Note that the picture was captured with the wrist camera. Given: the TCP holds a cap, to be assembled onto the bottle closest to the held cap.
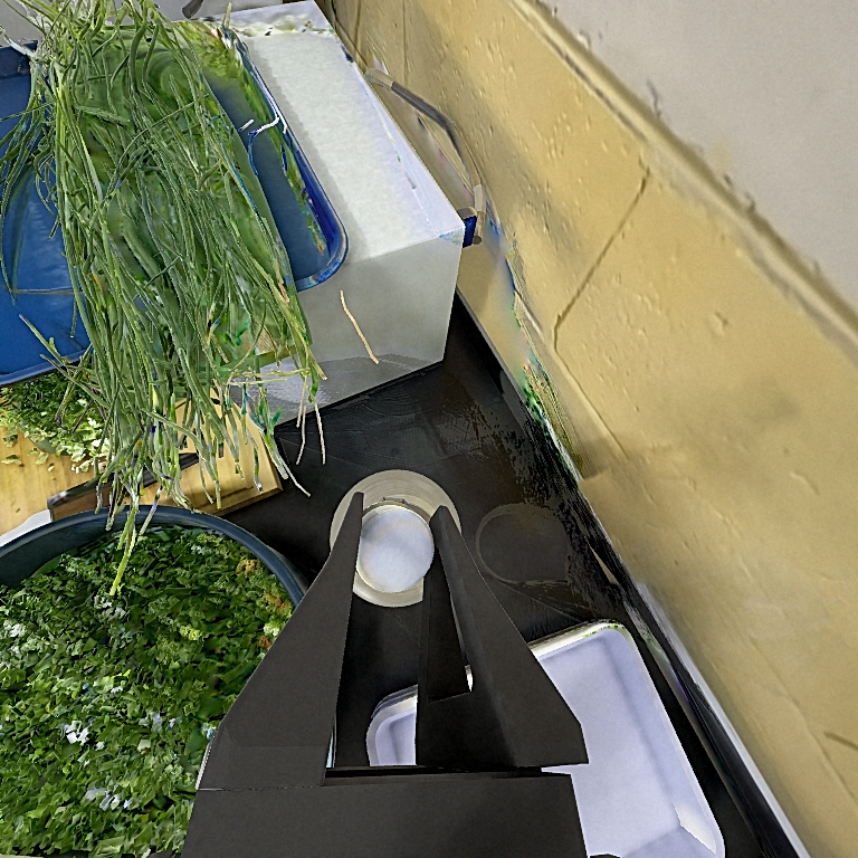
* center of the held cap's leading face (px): [387, 541]
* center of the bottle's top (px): [390, 523]
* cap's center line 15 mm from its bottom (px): [394, 548]
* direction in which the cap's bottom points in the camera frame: [-0.27, 0.14, 0.95]
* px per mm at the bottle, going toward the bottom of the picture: 2.2
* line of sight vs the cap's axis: 13 deg
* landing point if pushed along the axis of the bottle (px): [389, 542]

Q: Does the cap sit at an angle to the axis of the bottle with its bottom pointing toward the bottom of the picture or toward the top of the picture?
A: up

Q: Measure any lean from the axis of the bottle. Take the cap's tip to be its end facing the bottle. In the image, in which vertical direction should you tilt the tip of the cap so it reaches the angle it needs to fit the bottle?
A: Down

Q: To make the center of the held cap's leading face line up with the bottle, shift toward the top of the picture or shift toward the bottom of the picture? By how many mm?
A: up, 9 mm
